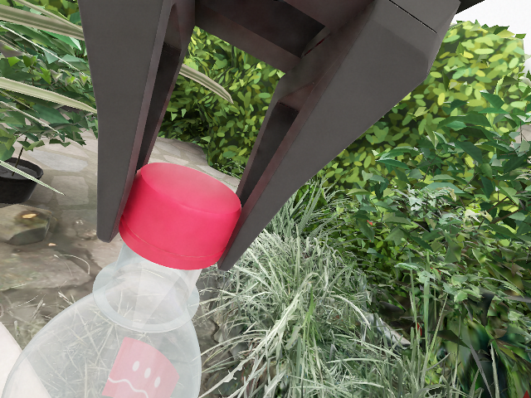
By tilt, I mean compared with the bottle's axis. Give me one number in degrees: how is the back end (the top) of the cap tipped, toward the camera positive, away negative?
+2°
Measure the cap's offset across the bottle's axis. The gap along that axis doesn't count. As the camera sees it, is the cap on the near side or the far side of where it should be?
the far side
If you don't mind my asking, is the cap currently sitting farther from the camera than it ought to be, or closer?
farther
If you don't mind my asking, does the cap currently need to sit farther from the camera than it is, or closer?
closer
